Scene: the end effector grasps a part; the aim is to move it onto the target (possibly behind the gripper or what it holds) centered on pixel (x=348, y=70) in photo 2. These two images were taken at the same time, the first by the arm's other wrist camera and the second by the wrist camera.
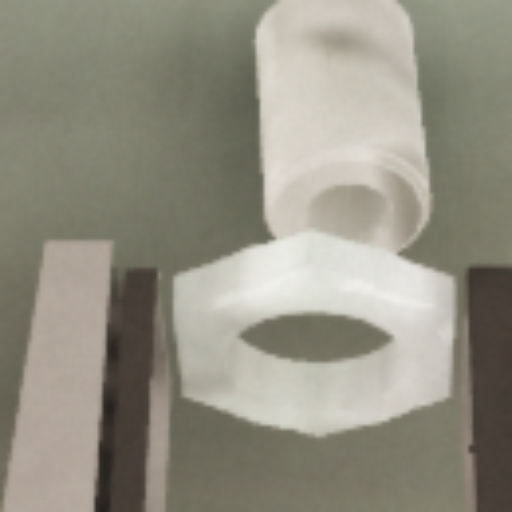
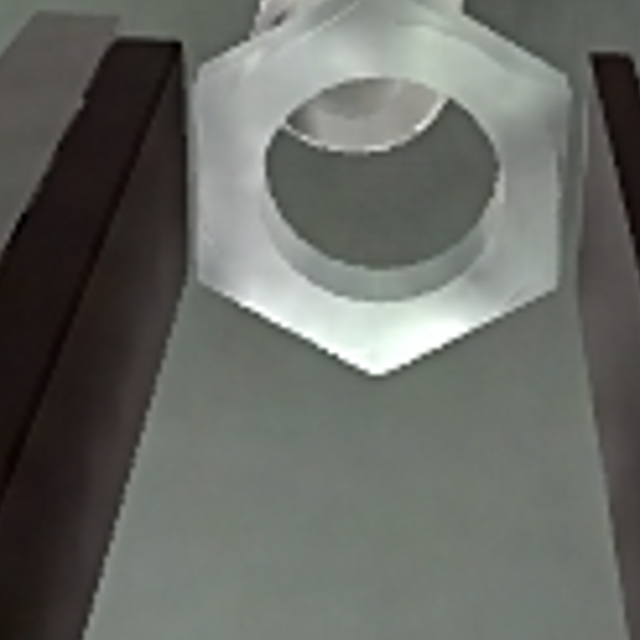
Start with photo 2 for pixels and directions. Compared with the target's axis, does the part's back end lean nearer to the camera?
yes

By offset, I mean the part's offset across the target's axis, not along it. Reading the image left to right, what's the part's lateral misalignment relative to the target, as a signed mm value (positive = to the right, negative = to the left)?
+2.6 mm

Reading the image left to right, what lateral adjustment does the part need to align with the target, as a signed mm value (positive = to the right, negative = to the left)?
-2.6 mm

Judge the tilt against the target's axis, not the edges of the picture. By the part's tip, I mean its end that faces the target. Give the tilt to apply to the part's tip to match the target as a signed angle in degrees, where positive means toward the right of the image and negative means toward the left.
+2°

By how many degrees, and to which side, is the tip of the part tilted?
2° to the left
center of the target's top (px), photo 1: (349, 215)
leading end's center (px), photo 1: (316, 314)
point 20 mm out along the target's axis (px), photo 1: (368, 448)
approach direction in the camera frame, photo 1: [-0.08, -0.74, 0.67]
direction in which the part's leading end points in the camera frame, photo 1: [-0.01, -0.84, 0.54]
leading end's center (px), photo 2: (382, 163)
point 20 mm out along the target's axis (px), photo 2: (298, 292)
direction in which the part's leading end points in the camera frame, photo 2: [-0.05, -0.34, 0.94]
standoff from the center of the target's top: 8.9 mm
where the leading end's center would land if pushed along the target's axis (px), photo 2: (397, 75)
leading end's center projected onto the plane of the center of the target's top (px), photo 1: (309, 215)
